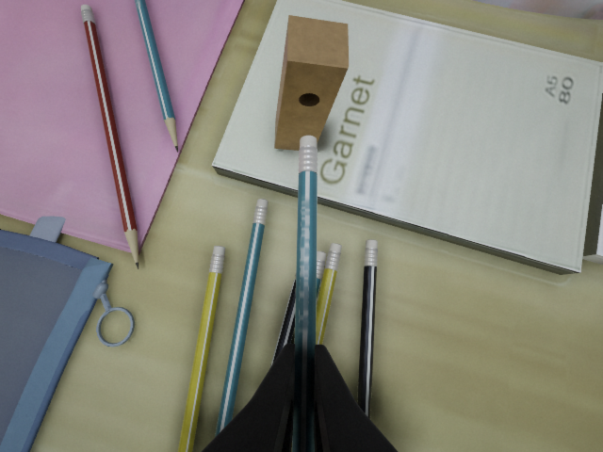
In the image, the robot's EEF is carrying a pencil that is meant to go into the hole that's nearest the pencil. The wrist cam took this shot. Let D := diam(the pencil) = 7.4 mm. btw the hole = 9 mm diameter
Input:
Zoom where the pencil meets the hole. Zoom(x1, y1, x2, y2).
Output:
zoom(230, 50, 400, 220)
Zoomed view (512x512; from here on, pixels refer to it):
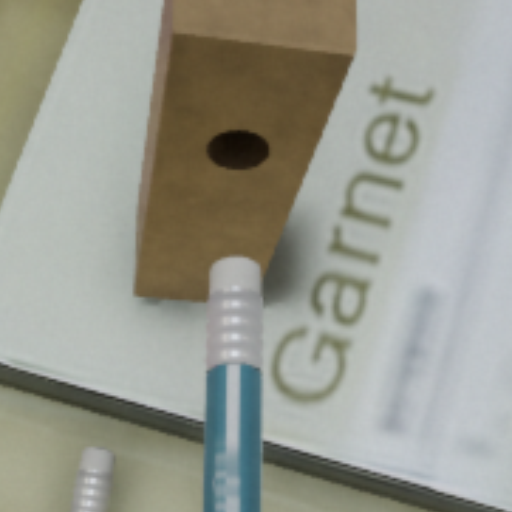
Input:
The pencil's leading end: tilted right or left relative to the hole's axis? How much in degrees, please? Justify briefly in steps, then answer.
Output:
Leading end at (235, 265)
30 mm back along its center line: (232, 486)
If it were straight, that would be at (232, 486)
The difference has a component of 0.6 px left
At about 8.13 px/mm, that's 0.6 / 8.13 = 0.1 mm
Its back end leans asin(0.1 / 30) = 0° that way
Answer: 0°
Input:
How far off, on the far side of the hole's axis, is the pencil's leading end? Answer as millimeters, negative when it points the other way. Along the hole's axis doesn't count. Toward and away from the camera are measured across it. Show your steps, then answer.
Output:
Leading end at (235, 265), hole at (238, 150)
Gap along the axis ≈ 21.8 mm
Pushed straight in, it lands at (237, 120)
Its miss has a component of 30.4 px towards the camera
Scale that way ≈ 4.6 px/mm
Offset = 30.4 / 4.6 = 6.6 mm
Answer: -6.6
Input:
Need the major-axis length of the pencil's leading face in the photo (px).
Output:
51 px
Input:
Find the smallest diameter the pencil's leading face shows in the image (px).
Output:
26 px
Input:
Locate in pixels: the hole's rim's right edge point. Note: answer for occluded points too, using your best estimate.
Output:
(269, 151)
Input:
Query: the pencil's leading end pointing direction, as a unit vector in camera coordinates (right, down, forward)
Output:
[0.02, -0.97, 0.24]
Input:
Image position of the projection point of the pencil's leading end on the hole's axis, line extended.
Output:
(236, 290)
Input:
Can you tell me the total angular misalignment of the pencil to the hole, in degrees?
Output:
0°
